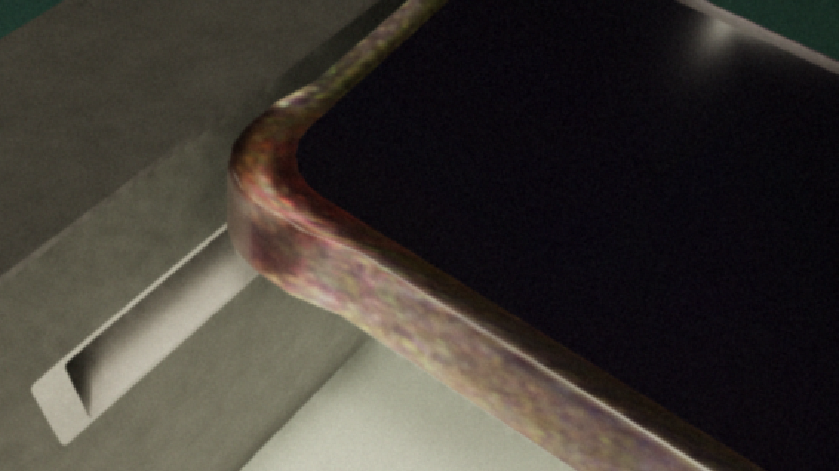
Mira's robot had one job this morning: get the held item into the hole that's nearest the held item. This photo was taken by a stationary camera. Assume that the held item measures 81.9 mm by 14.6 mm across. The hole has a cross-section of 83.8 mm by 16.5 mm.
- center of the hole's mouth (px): (257,238)
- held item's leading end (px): (365,51)
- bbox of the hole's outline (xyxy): [63, 81, 402, 419]
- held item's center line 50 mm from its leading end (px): (658,210)
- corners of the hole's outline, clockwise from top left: (63,364), (402,81), (397,147), (89,419)
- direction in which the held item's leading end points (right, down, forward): [-0.79, -0.54, 0.30]
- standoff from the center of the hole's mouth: 5.3 mm
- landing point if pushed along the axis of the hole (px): (339,39)
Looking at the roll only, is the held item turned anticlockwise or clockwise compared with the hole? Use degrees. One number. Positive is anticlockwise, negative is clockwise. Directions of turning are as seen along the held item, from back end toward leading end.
-1
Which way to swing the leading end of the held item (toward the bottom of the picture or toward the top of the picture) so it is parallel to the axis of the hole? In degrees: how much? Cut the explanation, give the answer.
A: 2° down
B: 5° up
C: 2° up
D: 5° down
A
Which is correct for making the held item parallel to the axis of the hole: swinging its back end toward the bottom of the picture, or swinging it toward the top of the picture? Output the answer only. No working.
up
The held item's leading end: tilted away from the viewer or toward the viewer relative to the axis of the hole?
toward
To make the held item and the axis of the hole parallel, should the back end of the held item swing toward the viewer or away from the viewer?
toward
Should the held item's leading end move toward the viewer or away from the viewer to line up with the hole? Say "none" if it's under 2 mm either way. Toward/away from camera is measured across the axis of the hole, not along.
away
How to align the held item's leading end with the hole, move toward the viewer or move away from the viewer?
away
